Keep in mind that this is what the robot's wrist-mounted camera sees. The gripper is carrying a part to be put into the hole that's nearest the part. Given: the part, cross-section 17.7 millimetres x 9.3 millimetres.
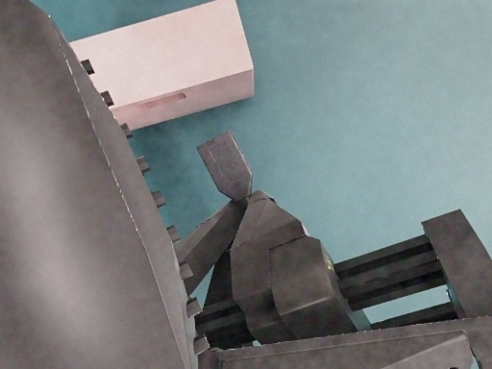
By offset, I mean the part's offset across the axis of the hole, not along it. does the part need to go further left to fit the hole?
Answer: yes
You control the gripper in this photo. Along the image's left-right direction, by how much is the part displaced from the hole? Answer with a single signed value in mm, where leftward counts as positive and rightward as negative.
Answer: -18 mm
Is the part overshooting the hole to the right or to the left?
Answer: right
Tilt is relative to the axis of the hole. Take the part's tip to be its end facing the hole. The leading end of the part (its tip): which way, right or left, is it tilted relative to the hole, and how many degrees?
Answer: Left, 12°
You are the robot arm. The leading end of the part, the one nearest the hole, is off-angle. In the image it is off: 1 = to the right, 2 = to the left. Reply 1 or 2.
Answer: 2
